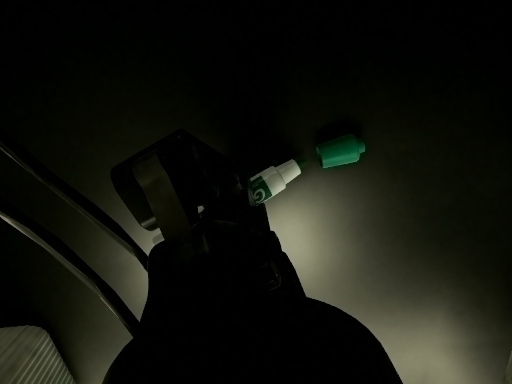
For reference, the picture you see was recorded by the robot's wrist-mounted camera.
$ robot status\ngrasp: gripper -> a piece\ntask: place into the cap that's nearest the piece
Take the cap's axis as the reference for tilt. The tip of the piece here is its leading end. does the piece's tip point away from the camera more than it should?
yes
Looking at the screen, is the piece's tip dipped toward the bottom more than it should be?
No
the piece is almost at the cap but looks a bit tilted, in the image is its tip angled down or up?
its tip is angled up.
